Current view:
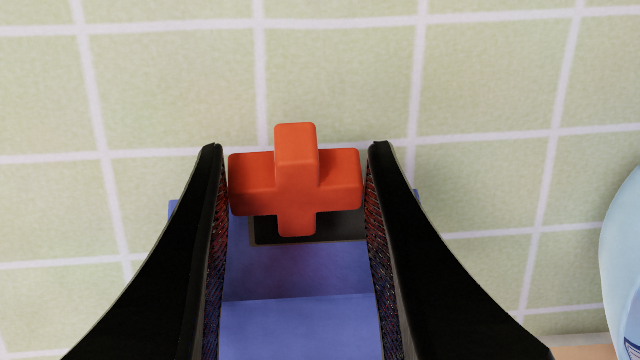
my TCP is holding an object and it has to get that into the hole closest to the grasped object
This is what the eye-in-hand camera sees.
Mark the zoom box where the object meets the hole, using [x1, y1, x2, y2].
[90, 40, 410, 360]
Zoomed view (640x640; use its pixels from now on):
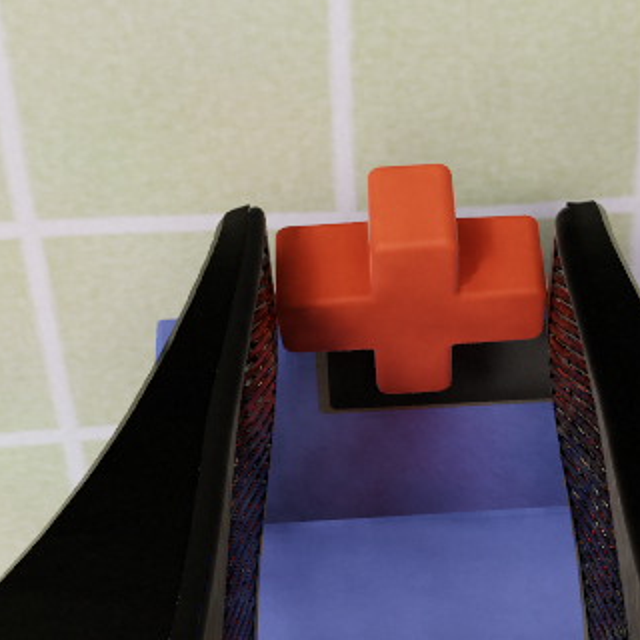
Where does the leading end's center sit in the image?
[411, 356]
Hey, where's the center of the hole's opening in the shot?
[452, 364]
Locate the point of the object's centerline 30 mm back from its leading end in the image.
[412, 219]
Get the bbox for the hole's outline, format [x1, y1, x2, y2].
[325, 322, 582, 410]
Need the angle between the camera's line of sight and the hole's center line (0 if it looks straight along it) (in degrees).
39°
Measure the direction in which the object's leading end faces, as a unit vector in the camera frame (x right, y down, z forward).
[-0.03, 0.57, 0.82]
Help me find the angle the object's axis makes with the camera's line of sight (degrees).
32°
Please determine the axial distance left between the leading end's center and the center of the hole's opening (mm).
1.4 mm
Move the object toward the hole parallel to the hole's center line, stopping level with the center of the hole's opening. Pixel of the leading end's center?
[411, 362]
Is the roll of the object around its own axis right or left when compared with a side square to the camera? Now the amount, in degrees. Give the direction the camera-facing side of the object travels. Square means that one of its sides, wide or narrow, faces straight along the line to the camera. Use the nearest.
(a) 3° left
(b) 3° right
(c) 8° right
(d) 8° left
b
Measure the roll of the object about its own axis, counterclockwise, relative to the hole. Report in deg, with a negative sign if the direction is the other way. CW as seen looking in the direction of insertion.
-1
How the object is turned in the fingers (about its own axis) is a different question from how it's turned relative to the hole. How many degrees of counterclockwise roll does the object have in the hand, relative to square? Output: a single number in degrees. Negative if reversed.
2
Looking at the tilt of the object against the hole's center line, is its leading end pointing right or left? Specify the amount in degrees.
right, 1°
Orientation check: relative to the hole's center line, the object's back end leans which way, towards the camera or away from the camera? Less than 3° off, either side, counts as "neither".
towards
